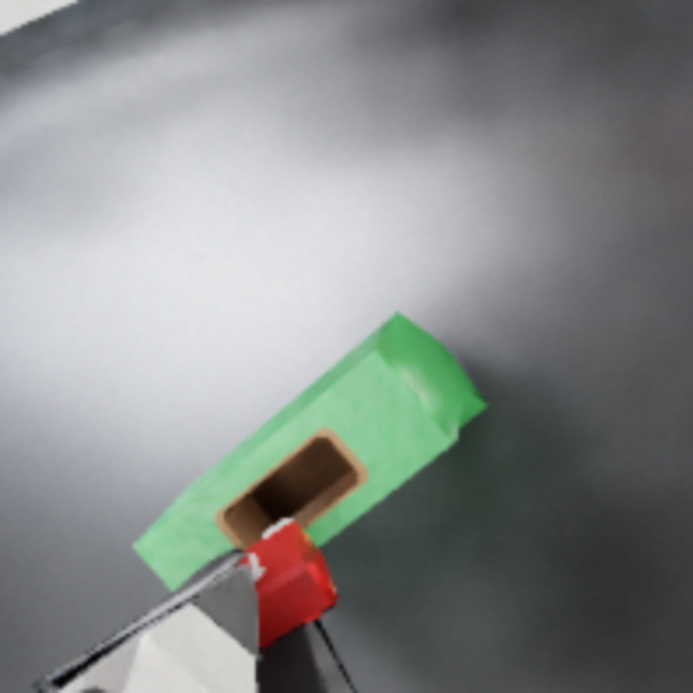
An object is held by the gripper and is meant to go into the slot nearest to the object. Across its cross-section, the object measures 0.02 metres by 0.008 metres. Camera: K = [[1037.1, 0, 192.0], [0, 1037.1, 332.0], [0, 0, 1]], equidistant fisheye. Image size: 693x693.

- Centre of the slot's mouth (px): [289, 498]
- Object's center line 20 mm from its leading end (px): [256, 610]
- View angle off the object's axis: 25 degrees
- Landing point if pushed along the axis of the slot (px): [251, 533]
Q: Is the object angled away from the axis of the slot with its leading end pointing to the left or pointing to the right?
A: Left
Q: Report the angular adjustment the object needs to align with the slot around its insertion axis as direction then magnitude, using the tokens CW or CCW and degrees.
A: CCW 9
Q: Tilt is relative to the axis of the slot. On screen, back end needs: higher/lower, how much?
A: Higher, 2°
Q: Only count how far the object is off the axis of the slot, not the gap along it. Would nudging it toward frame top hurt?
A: No
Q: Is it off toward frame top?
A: No
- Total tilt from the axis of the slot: 19 degrees
